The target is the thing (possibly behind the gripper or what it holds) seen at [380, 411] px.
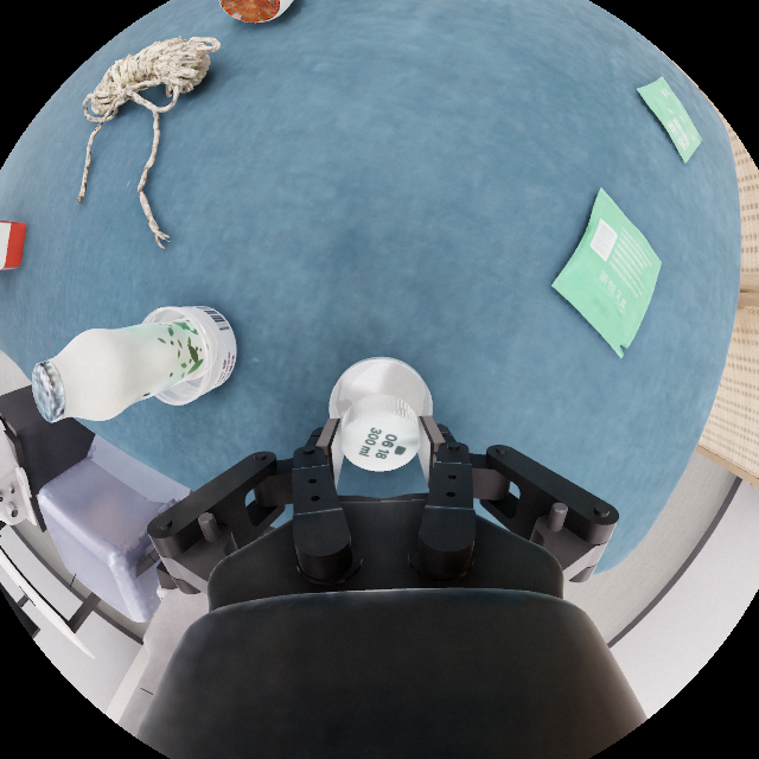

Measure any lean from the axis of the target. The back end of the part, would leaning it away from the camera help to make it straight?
No
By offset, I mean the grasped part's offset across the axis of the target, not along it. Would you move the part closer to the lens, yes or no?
Yes
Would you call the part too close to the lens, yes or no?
No
